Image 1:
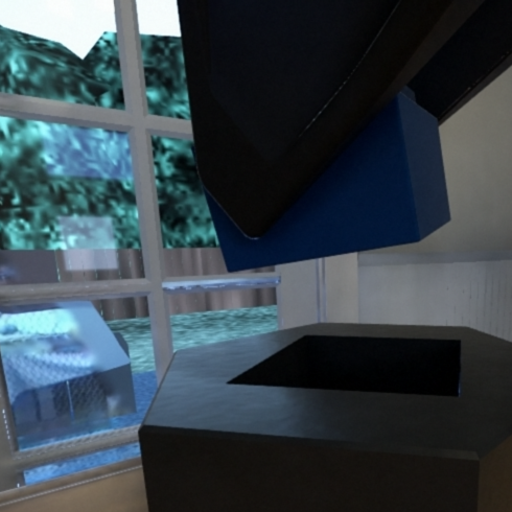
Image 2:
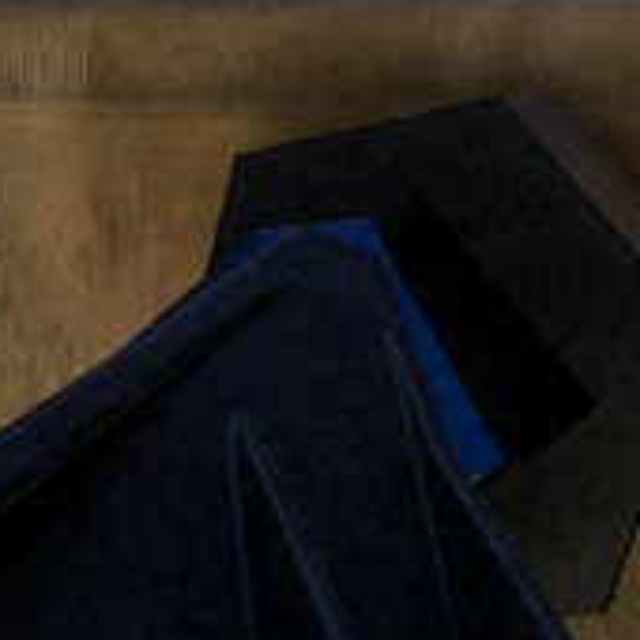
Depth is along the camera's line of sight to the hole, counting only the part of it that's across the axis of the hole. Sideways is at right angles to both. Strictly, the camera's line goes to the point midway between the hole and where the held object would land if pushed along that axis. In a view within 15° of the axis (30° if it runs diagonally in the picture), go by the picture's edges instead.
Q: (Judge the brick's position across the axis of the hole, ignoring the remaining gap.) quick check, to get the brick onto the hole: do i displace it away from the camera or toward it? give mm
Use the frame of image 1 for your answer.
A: toward the camera, 1.7 mm
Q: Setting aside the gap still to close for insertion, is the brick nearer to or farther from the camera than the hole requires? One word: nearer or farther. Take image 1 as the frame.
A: farther
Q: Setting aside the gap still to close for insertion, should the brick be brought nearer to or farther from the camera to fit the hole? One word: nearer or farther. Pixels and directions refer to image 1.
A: nearer
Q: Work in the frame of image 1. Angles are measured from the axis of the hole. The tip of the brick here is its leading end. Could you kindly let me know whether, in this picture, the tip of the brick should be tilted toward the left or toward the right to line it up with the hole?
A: The tip should be tilted toward the left.
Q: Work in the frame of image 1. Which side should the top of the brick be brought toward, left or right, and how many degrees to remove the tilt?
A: Right, 11°
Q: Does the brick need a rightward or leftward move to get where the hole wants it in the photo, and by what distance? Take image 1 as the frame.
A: Rightward, 1.7 mm
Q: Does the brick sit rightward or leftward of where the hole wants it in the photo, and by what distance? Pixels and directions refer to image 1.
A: Leftward, 1.7 mm
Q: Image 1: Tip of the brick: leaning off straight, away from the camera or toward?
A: Away
